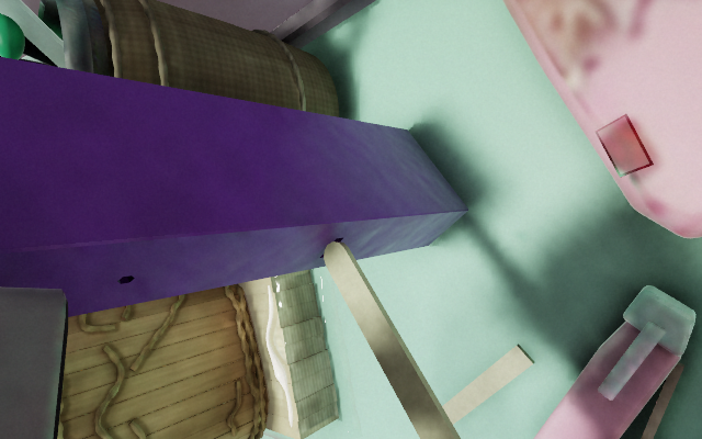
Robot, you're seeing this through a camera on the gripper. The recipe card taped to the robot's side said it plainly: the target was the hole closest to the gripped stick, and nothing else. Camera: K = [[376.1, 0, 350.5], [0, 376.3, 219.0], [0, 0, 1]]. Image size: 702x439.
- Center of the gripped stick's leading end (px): [330, 244]
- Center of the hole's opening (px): [331, 248]
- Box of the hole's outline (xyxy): [319, 237, 344, 258]
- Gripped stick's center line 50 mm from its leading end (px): [419, 402]
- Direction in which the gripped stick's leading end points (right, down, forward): [-0.48, -0.78, 0.40]

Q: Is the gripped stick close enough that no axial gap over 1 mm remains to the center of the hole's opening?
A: Yes
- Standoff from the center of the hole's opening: 0.6 mm
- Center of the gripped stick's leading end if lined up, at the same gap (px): [332, 249]
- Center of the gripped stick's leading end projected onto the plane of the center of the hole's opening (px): [329, 242]

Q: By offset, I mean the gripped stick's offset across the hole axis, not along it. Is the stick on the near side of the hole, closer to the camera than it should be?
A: Yes

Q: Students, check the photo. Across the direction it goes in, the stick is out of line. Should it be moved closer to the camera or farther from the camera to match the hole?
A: Farther
